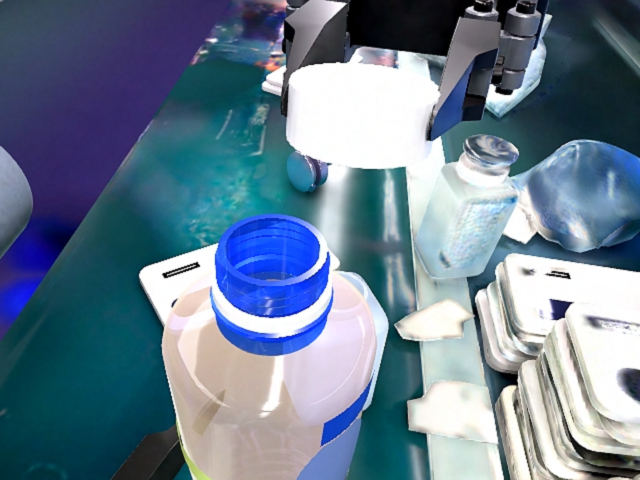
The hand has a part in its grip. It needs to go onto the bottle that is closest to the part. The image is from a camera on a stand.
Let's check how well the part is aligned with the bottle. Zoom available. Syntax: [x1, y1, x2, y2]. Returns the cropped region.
[170, 0, 540, 370]
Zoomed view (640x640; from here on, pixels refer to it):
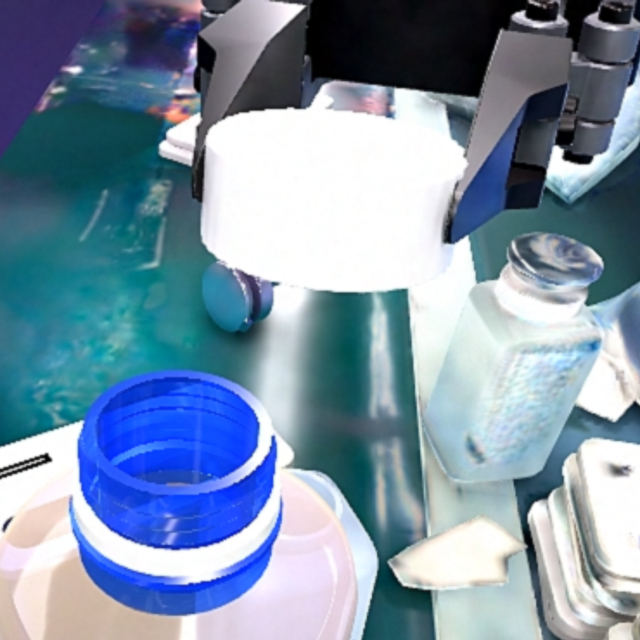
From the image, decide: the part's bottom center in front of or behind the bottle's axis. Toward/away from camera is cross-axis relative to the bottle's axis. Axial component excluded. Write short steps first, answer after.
Bottom at (326, 242), bottle at (178, 427)
Gap along the axis ≈ 29.3 mm
Pushed straight on, it lands at (305, 397)
Its miss has a component of 40.3 px away from the viewer
Scale that way ≈ 3.95 px/mm
Offset = 40.3 / 3.95 = 10.2 mm
Answer: behind
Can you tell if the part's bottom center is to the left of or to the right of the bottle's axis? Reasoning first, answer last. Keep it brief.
Bottom at (326, 242), bottle at (178, 427)
Gap along the axis ≈ 29.3 mm
Pushed straight on, it lands at (305, 397)
Its miss has a component of 123.9 px to the right
Scale that way ≈ 6.15 px/mm
Offset = 123.9 / 6.15 = 20.1 mm
Answer: right
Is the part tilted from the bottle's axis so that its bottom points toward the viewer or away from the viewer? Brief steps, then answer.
Bottom at (326, 242)
10 mm back along its center line: (333, 175)
If it were straight, that would be at (334, 179)
The difference has a component of 5.2 px away from the viewer
At about 3.19 px/mm, that's 5.2 / 3.19 = 1.6 mm
Its upper end leans asin(1.6 / 10) = 9° that way, so its bottom points toward the viewer
Answer: toward
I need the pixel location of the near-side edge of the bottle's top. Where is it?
(167, 495)
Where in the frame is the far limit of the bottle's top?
(187, 369)
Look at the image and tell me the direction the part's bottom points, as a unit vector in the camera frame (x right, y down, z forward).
[-0.07, 0.86, 0.51]
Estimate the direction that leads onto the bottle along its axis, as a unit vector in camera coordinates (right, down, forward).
[-0.07, 0.76, 0.64]
